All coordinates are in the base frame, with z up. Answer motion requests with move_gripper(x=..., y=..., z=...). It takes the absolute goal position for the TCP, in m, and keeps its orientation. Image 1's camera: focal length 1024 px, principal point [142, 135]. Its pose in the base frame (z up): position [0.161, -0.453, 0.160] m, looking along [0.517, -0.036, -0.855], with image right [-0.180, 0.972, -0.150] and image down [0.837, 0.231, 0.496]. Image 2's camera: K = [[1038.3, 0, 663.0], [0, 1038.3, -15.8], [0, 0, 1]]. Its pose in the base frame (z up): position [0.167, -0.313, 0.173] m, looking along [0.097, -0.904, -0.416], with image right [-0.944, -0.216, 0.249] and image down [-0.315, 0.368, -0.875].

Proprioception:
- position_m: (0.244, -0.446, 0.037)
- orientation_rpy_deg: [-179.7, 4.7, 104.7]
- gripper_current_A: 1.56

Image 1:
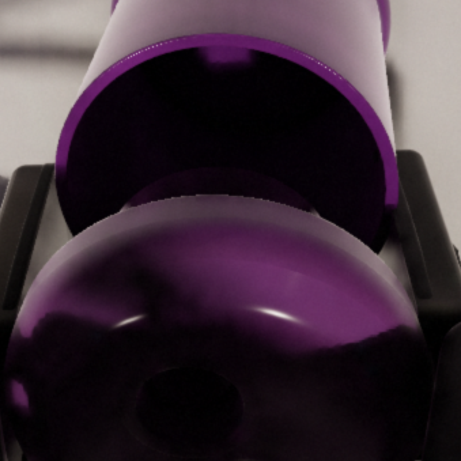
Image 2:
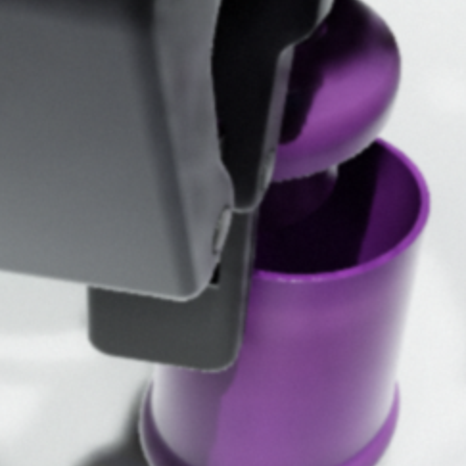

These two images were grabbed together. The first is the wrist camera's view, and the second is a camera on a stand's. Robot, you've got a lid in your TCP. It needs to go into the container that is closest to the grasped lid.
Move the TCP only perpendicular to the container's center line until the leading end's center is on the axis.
move_gripper(x=0.234, y=-0.448, z=0.037)
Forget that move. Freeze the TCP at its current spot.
move_gripper(x=0.244, y=-0.446, z=0.037)
